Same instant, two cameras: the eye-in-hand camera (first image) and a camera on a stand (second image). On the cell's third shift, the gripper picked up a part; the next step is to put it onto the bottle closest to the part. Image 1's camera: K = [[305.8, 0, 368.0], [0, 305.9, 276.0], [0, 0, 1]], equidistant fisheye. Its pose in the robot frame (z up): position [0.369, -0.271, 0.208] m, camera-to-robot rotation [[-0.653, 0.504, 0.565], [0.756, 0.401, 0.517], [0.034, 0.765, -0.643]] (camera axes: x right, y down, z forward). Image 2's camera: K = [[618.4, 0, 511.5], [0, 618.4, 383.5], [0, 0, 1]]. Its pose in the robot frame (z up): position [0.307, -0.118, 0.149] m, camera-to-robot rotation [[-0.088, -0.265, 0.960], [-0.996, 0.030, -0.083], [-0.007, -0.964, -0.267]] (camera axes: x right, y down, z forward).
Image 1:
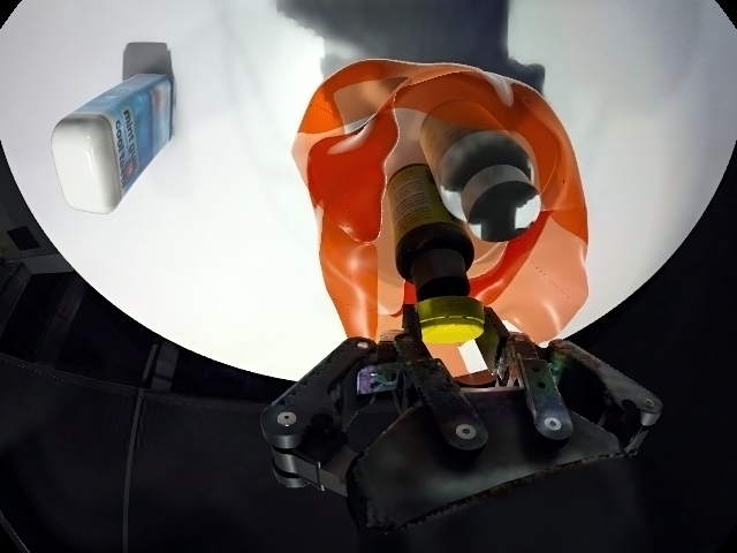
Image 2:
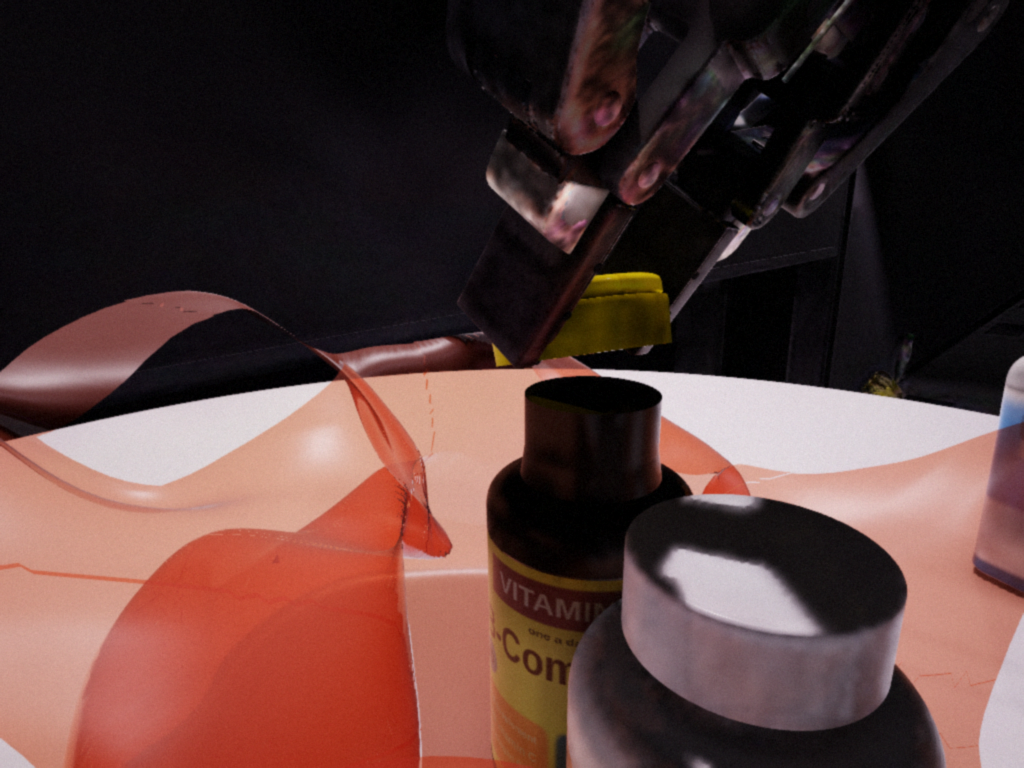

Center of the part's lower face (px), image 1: (447, 309)
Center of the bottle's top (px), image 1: (443, 293)
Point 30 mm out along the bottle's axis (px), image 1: (453, 341)
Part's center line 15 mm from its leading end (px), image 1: (448, 335)
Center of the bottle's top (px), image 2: (592, 393)
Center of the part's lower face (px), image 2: (582, 354)
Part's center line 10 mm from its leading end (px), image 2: (576, 310)
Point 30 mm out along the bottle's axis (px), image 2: (596, 260)
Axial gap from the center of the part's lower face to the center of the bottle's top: 8.9 mm
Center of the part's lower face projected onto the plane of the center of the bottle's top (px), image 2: (581, 392)
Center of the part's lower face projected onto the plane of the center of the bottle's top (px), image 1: (444, 296)
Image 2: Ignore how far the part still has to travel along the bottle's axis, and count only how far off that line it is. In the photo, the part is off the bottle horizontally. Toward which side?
The left side
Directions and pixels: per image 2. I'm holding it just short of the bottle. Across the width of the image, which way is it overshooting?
To the left.
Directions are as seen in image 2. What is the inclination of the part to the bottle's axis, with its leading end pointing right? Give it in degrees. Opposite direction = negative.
9.0
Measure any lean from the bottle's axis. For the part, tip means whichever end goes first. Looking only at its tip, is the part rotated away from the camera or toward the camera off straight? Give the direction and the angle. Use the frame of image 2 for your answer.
Toward the camera, 12.7°
